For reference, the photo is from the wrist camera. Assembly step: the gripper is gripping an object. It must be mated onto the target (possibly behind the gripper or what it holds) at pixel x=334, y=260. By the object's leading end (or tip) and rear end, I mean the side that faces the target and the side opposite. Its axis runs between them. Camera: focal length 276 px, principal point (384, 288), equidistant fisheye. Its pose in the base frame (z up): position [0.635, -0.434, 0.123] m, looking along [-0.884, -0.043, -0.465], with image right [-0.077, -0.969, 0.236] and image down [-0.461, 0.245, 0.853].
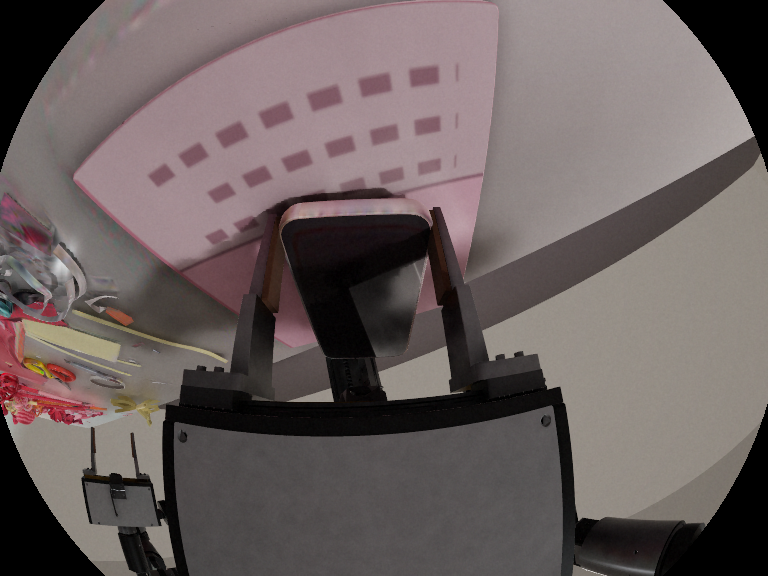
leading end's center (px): (360, 296)
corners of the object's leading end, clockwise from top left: (278, 203), (431, 196), (404, 343), (325, 347)

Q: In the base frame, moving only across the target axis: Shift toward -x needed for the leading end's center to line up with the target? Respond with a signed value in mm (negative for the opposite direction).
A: -13.7

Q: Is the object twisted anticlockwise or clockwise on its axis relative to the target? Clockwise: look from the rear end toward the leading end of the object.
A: clockwise

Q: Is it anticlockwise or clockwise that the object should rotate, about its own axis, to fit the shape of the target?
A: anticlockwise
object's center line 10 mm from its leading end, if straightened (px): (363, 309)
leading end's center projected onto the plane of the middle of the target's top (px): (354, 267)
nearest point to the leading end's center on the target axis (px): (340, 291)
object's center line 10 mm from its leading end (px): (361, 308)

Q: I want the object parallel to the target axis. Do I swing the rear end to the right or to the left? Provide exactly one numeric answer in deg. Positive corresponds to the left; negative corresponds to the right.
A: -9.7

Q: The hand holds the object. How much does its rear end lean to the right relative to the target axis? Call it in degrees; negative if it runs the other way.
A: -9.7

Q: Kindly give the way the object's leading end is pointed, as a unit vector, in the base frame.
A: [-0.16, -0.15, -0.98]
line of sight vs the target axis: 54.5°

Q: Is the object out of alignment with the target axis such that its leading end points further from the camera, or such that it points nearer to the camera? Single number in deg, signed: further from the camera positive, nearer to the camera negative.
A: 8.4

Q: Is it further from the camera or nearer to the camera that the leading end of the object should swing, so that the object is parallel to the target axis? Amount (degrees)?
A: nearer, 8.4°
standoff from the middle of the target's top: 24.8 mm
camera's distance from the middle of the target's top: 19.4 cm

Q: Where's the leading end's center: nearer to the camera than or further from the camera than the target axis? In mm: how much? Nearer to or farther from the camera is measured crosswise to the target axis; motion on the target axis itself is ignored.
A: further, 12.6 mm

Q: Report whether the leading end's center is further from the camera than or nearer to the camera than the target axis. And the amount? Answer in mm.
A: further, 12.6 mm
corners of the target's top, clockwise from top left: (69, 178), (500, 2), (458, 301), (290, 348)
